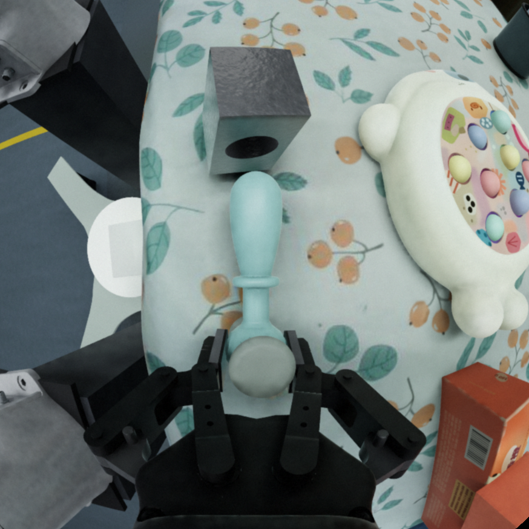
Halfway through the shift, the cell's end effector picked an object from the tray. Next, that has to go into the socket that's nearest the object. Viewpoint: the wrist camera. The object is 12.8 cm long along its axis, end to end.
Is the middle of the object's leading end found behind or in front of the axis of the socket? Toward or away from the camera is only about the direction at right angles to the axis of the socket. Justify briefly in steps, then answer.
Leading end at (256, 172), socket at (251, 148)
Gap along the axis ≈ 13.1 mm
Pushed straight in, it lands at (252, 153)
Its miss has a component of 5.5 px away from the viewer
Scale that way ≈ 0.63 px/mm
Offset = 5.5 / 0.63 = 8.7 mm
Answer: Behind
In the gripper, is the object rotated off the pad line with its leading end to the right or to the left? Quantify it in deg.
Left, 1°
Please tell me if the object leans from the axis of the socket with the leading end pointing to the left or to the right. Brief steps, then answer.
Leading end at (256, 172)
50 mm back along its center line: (255, 252)
If it were straight, that would be at (270, 251)
The difference has a component of 14.6 px to the left
At about 1.68 px/mm, that's 14.6 / 1.68 = 8.7 mm
Its back end leans asin(8.7 / 50) = 10° that way, so its leading end points to the right
Answer: Right
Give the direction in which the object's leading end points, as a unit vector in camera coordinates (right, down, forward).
[0.01, -0.99, 0.13]
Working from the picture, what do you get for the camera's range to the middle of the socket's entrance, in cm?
16.9 cm
